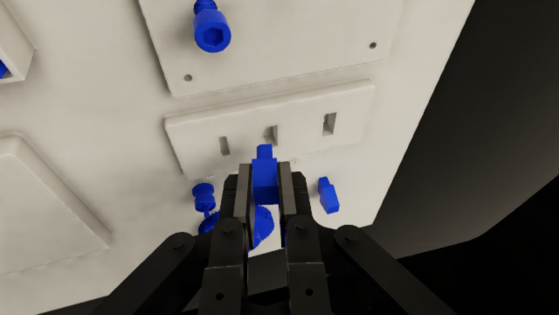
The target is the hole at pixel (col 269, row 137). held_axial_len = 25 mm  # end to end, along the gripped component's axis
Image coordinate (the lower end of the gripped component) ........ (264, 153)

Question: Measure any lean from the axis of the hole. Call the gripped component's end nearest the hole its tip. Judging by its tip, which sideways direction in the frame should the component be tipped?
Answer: Left

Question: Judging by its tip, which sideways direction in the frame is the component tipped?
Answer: Right

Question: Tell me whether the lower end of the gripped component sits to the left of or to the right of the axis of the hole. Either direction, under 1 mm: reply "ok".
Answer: Left

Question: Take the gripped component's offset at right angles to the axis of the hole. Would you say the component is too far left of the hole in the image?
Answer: Yes

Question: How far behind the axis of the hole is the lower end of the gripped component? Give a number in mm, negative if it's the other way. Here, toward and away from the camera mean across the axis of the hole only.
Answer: -9

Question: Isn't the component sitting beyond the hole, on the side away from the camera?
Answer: No

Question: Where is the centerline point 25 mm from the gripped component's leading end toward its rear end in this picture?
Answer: (266, 195)

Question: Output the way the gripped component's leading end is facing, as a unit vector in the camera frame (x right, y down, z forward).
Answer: [-0.04, -0.84, 0.54]

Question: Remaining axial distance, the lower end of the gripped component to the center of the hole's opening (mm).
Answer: 17 mm

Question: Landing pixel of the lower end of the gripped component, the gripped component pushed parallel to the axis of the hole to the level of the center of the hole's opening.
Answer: (257, 130)
